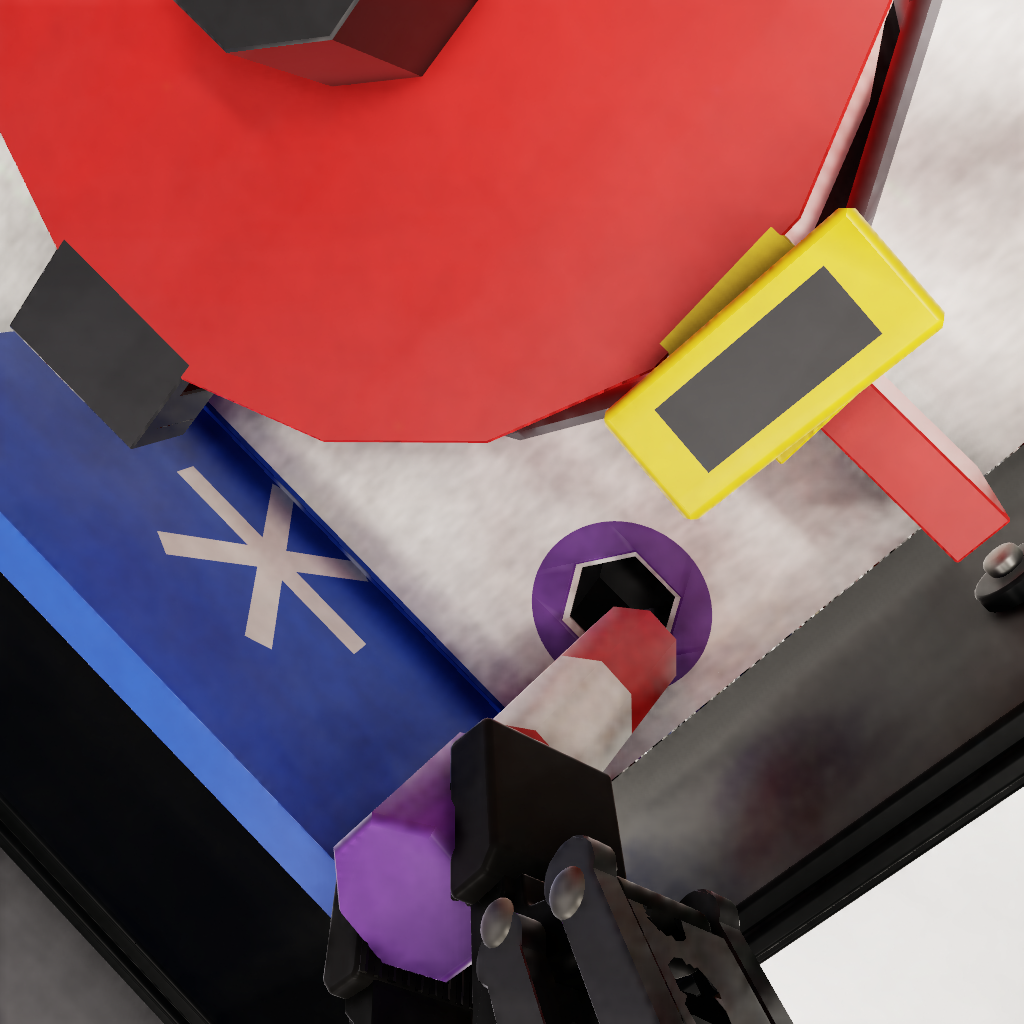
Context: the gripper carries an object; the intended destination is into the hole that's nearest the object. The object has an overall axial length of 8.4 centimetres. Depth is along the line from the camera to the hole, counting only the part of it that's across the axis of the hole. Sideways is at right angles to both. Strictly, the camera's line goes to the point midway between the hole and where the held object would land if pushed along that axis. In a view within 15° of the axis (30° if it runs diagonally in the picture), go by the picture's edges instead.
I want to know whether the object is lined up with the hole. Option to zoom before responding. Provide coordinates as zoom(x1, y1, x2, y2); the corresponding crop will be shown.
zoom(440, 460, 790, 810)
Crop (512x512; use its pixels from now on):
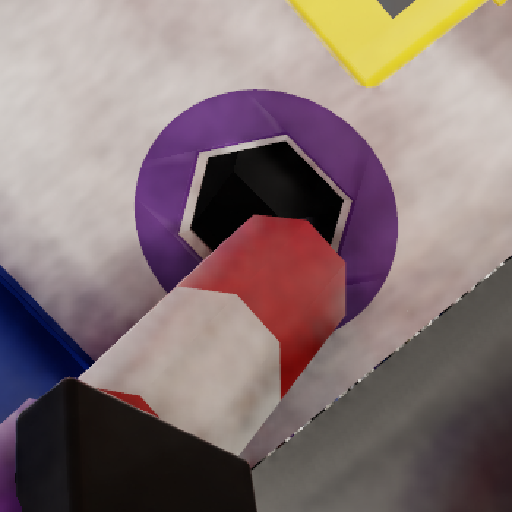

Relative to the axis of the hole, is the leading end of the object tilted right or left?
right

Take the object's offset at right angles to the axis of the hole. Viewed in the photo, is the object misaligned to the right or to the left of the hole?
Right

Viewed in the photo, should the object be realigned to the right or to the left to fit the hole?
Left

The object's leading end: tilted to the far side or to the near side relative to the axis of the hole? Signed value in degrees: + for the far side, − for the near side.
-4.4

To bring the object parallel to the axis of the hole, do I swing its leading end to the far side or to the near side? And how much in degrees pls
far side, 4.4 degrees

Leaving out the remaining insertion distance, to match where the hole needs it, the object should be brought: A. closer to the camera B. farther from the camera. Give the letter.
A

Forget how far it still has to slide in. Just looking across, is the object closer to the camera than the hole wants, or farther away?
farther away
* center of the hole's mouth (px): [262, 219]
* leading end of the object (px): [305, 253]
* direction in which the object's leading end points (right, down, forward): [0.43, -0.24, 0.87]
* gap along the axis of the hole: 1.2 mm
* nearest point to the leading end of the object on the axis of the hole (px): [260, 222]
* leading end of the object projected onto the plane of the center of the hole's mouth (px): [307, 250]
